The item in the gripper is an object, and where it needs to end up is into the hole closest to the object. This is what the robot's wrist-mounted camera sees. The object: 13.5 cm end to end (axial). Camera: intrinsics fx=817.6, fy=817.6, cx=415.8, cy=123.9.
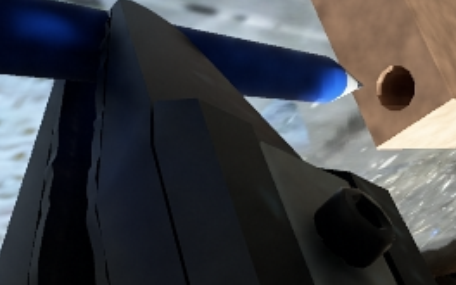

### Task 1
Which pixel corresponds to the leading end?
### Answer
[361, 85]
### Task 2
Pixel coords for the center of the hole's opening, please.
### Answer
[395, 88]
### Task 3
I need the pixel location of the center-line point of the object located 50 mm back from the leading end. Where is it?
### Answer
[183, 59]
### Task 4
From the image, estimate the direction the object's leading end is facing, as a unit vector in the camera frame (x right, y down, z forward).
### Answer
[0.36, 0.02, 0.93]
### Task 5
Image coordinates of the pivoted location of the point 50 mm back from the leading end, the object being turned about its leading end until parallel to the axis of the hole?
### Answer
[127, 62]
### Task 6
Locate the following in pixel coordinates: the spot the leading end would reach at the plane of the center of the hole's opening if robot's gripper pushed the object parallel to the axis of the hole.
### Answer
[395, 88]
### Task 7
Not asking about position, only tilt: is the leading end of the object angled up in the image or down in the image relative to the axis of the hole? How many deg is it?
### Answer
Down, 1°
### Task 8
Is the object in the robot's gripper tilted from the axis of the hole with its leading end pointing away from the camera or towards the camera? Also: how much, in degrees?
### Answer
Away, 10°
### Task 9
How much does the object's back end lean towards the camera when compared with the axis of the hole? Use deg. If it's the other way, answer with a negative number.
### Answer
+10
